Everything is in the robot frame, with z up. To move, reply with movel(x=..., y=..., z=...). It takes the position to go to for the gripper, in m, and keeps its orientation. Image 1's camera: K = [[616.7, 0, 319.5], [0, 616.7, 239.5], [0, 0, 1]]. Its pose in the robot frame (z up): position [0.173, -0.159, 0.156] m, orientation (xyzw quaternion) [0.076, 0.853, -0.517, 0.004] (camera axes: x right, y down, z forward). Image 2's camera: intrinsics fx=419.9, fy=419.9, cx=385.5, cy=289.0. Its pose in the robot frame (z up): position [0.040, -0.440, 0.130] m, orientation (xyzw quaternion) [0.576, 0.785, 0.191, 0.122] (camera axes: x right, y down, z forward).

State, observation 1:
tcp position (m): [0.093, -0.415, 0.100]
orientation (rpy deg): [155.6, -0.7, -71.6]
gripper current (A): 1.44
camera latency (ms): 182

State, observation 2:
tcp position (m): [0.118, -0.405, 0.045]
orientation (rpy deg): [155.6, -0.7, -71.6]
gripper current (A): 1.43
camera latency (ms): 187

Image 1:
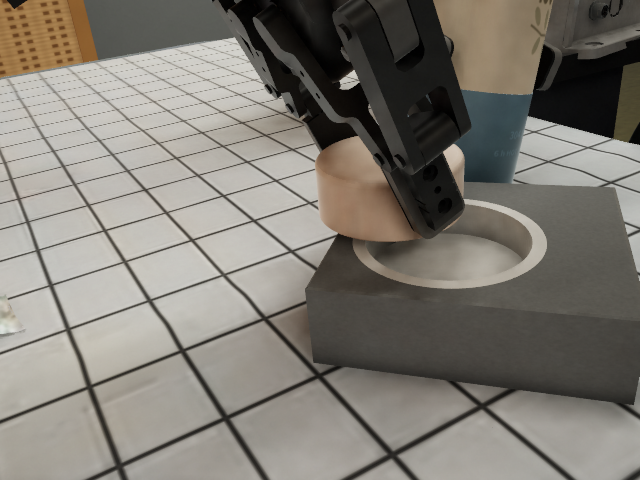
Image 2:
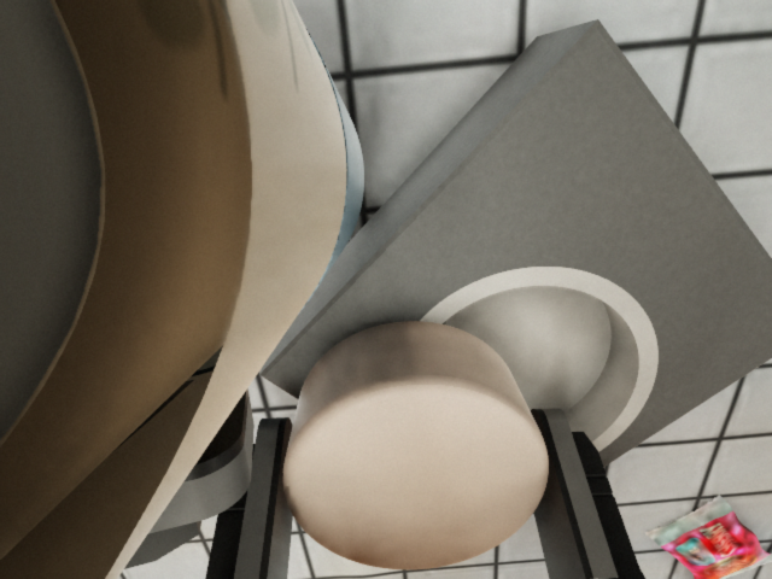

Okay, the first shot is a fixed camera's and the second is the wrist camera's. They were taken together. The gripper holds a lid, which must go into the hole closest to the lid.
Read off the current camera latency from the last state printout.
187 ms
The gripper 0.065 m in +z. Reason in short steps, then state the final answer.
Now at [0.118, -0.405, 0.045]
Move by [0.000, 0.000, 0.065]
x: 0.118 + 0.000 = 0.118
y: -0.405 + 0.000 = -0.405
z: 0.045 + 0.065 = 0.110
Answer: movel(x=0.118, y=-0.405, z=0.110)
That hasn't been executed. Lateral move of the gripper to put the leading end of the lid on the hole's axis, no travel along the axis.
movel(x=0.101, y=-0.376, z=0.045)
